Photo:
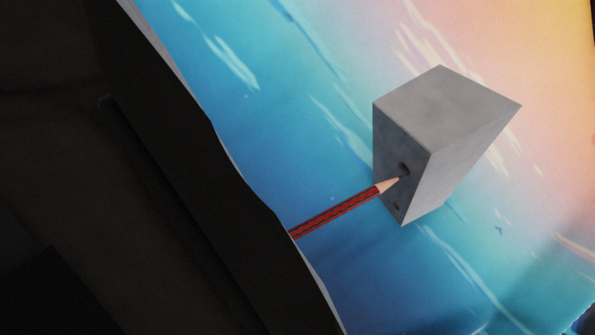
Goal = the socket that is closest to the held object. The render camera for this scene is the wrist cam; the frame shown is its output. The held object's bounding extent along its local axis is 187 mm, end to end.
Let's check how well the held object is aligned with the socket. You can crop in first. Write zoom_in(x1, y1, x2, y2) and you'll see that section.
zoom_in(340, 120, 440, 220)
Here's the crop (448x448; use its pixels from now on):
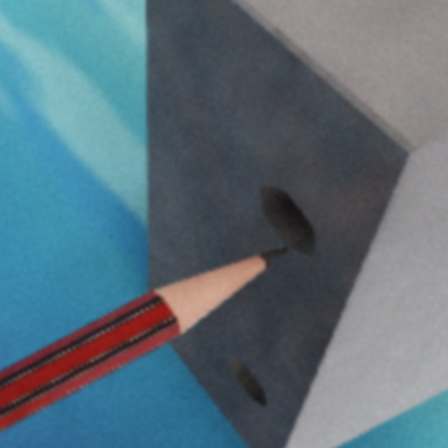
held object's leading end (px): (287, 247)
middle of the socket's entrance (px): (287, 220)
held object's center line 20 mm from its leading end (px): (158, 316)
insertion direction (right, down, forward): [0.88, -0.48, -0.04]
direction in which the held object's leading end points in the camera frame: [0.88, -0.48, -0.03]
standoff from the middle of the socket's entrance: 1 mm
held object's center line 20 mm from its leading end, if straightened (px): (158, 316)
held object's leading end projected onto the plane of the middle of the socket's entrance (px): (294, 243)

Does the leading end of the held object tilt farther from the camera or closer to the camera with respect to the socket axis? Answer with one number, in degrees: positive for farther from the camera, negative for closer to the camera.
1

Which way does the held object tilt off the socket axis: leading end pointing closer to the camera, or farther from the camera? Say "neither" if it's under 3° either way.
neither

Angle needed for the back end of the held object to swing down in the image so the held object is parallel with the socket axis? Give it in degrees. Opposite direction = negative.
0

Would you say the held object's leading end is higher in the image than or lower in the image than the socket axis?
lower

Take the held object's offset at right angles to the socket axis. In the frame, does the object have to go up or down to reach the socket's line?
It has to go up in the frame.

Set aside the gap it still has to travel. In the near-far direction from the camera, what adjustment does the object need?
Move it nearer the camera.

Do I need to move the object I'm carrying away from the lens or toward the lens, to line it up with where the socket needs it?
I need to move it toward the lens.
